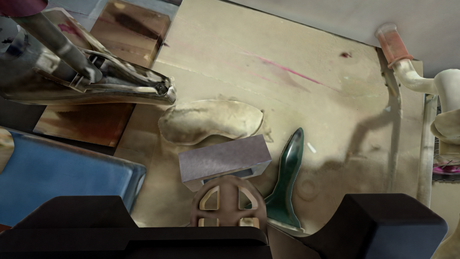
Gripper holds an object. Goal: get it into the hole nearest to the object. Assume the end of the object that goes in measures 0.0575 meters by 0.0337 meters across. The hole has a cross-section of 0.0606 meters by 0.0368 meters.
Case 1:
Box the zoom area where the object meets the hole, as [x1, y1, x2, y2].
[120, 79, 300, 259]
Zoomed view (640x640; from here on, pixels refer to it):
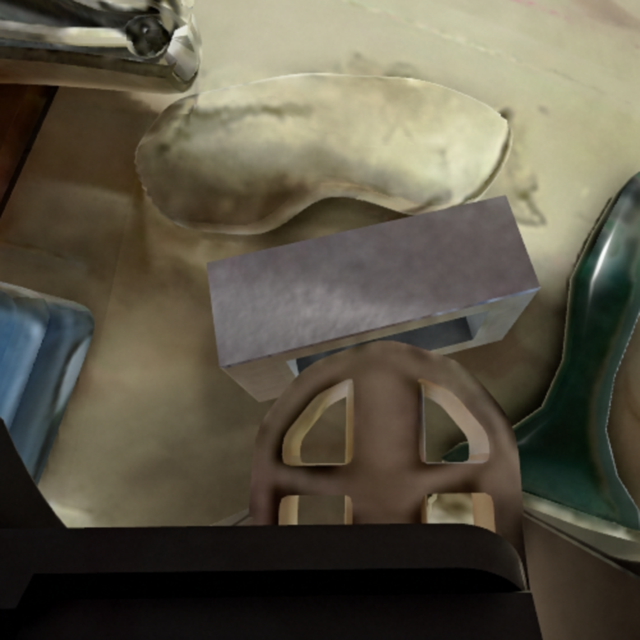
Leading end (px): (384, 351)
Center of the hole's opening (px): (389, 349)
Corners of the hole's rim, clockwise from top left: (285, 361), (490, 310), (473, 339), (300, 384)
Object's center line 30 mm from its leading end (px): (385, 480)
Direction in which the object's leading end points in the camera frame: [-0.01, -0.91, 0.41]
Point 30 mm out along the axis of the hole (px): (414, 450)
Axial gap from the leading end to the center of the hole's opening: 8 mm
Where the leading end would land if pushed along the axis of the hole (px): (377, 323)
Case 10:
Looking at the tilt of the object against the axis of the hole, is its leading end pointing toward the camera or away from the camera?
Toward
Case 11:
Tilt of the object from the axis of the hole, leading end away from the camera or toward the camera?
Toward
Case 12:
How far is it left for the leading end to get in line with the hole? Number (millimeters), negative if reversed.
-1
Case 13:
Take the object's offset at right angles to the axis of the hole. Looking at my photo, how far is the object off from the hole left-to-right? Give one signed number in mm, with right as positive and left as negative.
-1 mm
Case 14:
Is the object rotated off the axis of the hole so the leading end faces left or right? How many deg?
Right, 14 degrees
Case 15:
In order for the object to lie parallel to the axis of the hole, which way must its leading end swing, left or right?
Left
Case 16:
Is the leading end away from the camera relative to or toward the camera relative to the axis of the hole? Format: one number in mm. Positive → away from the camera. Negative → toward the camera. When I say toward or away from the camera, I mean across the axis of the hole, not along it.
-35
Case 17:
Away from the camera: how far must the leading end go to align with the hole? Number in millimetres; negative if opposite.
35
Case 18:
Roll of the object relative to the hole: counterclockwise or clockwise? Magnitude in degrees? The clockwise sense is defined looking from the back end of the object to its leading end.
Counterclockwise, 1 degree
